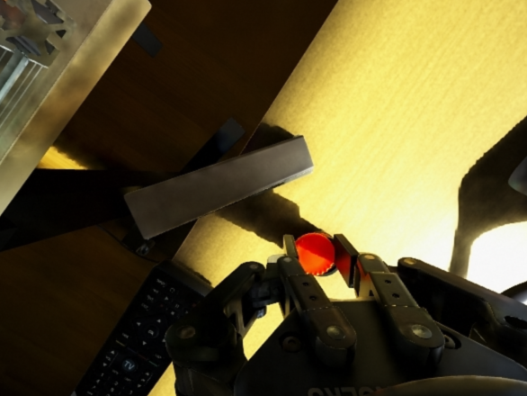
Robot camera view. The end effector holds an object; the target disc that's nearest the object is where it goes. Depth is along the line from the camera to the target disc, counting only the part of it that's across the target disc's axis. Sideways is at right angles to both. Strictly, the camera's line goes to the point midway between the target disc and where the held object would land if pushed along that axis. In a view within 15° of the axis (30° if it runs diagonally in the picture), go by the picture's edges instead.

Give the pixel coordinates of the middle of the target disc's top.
[322, 257]

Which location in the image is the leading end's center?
[312, 252]

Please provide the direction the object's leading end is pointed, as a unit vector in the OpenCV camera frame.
[-0.01, -0.21, 0.98]

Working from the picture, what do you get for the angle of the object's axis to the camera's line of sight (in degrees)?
24 degrees

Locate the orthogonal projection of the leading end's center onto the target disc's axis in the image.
[323, 258]

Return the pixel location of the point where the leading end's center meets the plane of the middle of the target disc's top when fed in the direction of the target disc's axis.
[311, 251]

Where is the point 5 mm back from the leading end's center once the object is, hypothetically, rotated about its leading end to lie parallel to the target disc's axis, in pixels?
[313, 255]

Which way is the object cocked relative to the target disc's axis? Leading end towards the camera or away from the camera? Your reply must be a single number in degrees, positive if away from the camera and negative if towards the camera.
-3

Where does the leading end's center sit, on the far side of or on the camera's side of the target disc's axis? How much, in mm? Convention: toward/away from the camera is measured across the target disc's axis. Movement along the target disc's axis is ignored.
camera's side, 8.0 mm

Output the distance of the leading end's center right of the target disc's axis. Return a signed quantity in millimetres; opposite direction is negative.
-5.6

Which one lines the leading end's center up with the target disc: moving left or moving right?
right
